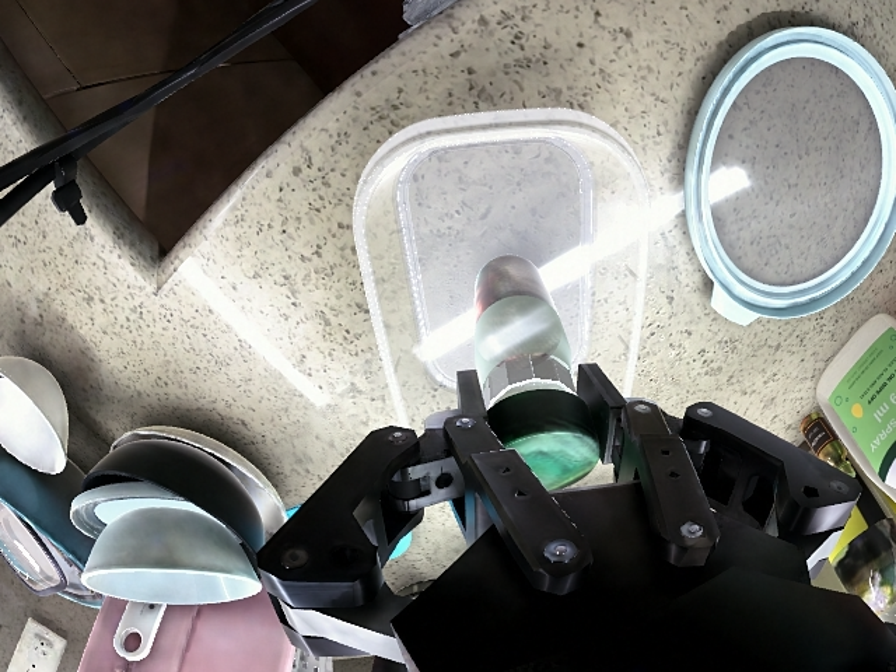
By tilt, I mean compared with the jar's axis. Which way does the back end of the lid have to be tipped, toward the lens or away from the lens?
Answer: Toward the lens
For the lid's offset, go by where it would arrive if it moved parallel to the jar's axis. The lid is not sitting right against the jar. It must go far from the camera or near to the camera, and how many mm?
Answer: Far from the camera, by 3.0 mm.
